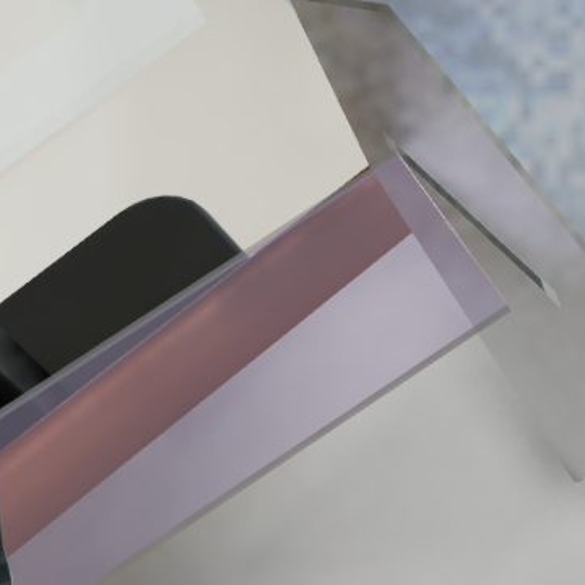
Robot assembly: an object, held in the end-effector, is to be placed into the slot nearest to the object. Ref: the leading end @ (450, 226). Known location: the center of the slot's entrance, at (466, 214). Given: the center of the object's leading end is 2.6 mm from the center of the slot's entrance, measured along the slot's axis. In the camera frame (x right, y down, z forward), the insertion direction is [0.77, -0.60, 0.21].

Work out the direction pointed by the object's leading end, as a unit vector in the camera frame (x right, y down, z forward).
[0.83, -0.55, 0.08]
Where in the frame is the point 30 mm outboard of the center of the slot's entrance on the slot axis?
(267, 370)
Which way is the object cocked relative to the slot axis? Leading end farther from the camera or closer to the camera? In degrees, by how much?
8° closer
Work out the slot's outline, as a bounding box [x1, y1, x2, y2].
[394, 142, 545, 293]
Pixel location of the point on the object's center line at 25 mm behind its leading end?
(275, 342)
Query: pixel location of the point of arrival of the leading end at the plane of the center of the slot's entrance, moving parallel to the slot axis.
(467, 213)
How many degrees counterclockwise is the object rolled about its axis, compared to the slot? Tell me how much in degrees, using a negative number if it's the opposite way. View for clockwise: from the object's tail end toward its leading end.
-1
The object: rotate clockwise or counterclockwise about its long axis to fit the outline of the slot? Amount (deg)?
1° counterclockwise
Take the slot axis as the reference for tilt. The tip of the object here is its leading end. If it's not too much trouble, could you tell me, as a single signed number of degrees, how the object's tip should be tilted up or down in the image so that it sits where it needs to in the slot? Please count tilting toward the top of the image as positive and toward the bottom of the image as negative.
+5°
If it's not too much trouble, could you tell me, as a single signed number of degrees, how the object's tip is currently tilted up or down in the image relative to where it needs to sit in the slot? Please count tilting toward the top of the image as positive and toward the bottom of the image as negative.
-5°
